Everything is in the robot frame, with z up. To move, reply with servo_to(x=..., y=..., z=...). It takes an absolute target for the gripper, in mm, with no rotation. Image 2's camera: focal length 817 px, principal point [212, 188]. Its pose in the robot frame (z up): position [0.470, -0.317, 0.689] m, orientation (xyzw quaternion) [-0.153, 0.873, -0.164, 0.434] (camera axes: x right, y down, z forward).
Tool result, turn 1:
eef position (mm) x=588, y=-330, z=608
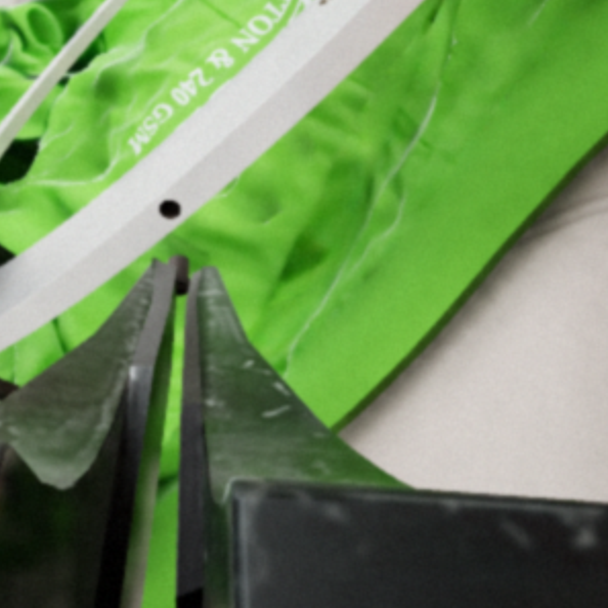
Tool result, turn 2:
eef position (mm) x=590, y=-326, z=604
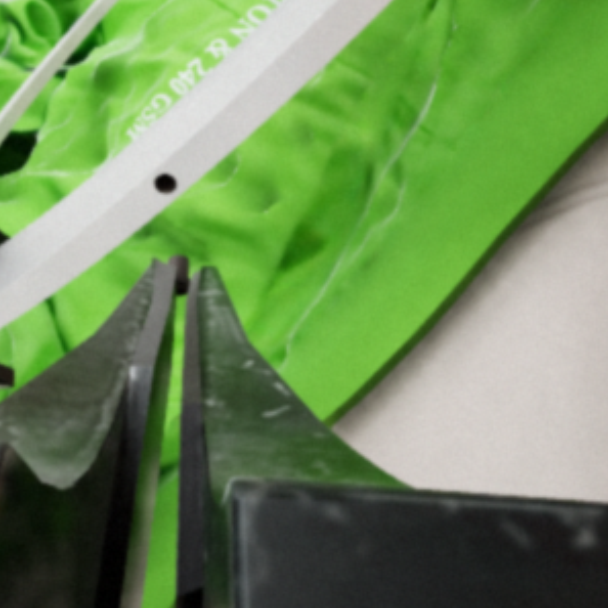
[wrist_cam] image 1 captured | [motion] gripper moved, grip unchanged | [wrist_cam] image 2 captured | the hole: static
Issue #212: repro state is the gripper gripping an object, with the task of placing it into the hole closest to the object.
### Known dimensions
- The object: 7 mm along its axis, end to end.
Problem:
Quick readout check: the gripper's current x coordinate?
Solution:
590 mm

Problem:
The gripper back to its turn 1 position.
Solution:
servo_to(x=588, y=-330, z=608)
